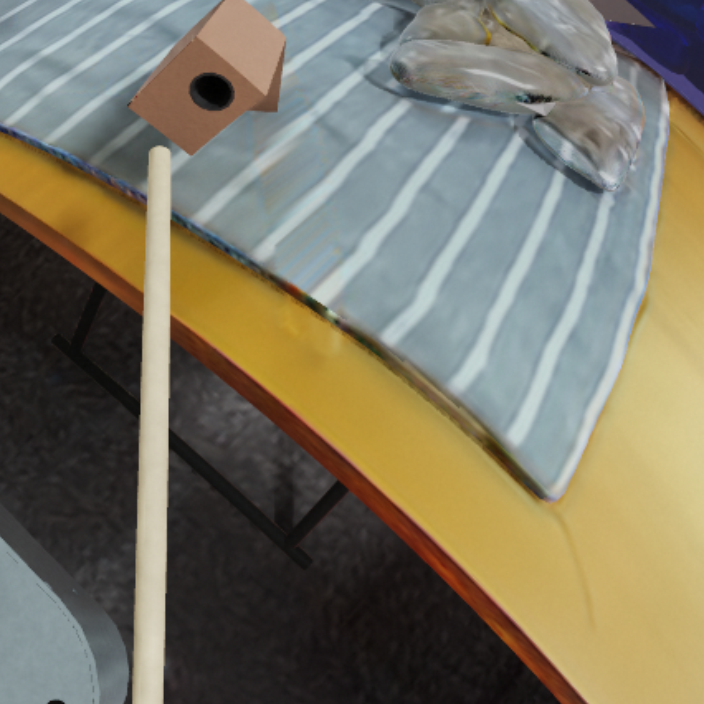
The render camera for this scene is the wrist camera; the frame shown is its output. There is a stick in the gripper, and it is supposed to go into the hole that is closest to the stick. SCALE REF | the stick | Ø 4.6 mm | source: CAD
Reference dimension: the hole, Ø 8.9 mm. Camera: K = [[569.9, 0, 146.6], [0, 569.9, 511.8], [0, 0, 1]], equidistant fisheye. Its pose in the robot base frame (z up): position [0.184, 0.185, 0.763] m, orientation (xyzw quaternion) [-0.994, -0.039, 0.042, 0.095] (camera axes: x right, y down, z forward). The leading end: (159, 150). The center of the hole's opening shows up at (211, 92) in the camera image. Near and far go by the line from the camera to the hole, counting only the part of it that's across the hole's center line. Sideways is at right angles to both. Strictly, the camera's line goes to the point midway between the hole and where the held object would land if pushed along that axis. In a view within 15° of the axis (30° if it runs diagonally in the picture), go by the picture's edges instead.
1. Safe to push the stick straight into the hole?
No. Swing the stick's tail end 17 deg left and 5 deg toward the camera, pivoting on its leading end. Shift the stick 3.7 mm right and 9.2 mm toward the camera. Then guide it straight in.

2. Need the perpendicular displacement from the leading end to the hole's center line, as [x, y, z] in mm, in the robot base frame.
[7.1, 0.3, 6.9]

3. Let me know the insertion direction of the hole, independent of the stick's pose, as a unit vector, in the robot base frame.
[0.18, 0.96, -0.21]

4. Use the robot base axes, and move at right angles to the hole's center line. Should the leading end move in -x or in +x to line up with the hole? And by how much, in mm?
+x, 7.1 mm

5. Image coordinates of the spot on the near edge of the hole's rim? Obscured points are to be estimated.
(220, 77)

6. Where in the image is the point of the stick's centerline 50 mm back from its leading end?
(155, 353)

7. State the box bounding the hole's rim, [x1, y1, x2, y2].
[192, 75, 231, 108]

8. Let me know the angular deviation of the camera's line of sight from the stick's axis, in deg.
42 deg

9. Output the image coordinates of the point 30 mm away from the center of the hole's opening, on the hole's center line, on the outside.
(180, 152)

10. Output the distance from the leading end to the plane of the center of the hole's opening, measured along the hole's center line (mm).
18.8 mm

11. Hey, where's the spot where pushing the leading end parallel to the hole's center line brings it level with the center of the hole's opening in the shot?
(180, 114)

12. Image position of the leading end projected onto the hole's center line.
(193, 126)

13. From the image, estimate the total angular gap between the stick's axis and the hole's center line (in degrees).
18 deg
